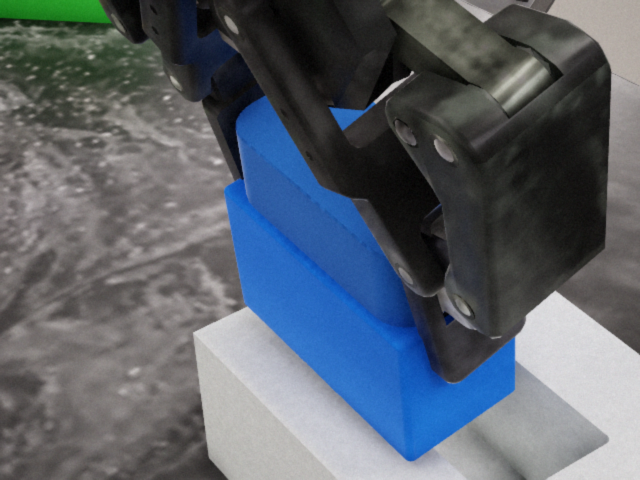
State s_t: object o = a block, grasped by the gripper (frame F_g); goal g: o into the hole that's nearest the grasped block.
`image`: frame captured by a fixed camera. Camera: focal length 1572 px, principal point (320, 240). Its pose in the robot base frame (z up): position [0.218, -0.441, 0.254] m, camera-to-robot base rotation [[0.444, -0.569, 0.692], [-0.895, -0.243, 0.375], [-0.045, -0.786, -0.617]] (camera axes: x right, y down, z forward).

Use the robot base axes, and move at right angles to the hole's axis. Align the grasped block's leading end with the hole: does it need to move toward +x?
No

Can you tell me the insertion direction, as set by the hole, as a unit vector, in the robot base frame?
[0.00, 0.00, -1.00]
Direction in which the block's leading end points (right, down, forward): [0.09, 0.69, 0.72]

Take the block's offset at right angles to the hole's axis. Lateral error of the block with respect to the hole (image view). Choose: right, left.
Left

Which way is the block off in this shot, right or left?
It's off to the left.

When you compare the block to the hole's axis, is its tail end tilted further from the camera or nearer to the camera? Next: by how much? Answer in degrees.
8° nearer

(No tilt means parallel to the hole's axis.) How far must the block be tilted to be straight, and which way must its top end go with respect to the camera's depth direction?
8 degrees, top end away from the camera
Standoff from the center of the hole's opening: 4.9 mm

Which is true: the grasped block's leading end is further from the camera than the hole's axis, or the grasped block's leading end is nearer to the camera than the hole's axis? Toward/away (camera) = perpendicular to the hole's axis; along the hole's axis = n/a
Further

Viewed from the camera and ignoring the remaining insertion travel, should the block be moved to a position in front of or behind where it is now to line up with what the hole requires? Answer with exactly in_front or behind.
in_front

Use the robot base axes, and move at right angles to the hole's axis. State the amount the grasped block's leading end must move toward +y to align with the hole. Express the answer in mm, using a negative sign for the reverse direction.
-22.3
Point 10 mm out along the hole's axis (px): (461, 357)

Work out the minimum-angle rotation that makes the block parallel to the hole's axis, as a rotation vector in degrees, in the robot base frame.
[-1, 8, 0]

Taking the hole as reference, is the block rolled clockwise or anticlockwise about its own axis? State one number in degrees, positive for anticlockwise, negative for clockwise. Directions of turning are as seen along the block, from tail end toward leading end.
2

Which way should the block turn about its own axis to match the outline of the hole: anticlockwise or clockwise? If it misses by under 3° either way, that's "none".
none

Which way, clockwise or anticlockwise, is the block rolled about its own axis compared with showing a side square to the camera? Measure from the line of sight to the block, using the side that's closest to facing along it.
Anticlockwise

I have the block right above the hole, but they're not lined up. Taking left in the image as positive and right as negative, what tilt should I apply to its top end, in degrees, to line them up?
-2°

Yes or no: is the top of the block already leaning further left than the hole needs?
yes
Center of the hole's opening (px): (461, 390)
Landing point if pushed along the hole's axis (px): (375, 359)
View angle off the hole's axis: 46°
